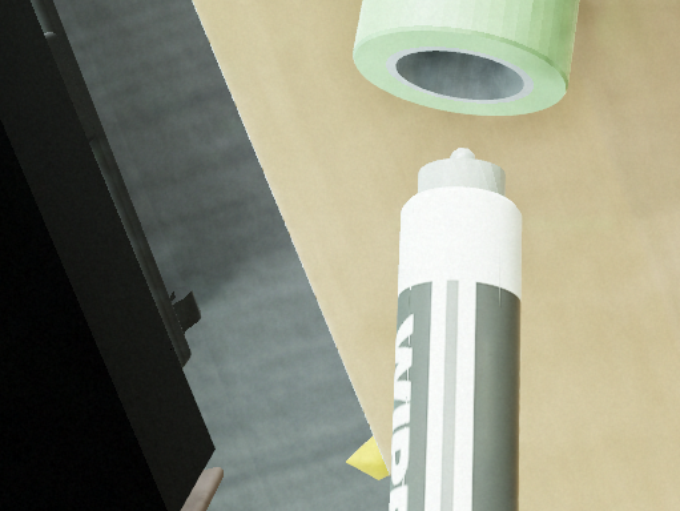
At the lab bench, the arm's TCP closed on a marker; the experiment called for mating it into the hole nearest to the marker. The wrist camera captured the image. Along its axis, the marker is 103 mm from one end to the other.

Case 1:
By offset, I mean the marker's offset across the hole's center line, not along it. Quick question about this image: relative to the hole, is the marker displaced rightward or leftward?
It's displaced rightward.
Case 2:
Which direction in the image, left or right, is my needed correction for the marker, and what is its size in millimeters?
Left, 2.3 mm
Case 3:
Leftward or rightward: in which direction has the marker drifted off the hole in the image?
Rightward
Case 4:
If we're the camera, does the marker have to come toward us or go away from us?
away from us
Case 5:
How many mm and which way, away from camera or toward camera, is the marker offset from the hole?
5.8 mm toward the camera.
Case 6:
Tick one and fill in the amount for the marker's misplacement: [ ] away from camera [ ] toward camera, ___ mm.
Toward camera, 5.8 mm
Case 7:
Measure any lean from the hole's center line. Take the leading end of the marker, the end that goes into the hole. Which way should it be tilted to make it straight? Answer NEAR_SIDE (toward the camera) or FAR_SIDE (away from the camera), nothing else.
NEAR_SIDE
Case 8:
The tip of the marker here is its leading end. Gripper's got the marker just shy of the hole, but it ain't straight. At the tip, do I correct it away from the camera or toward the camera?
Toward
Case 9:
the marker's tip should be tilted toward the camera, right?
yes
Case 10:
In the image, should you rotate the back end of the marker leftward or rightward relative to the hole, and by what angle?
Leftward, 6.7°
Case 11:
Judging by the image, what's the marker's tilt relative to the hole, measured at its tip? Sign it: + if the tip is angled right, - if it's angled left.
-6.7°
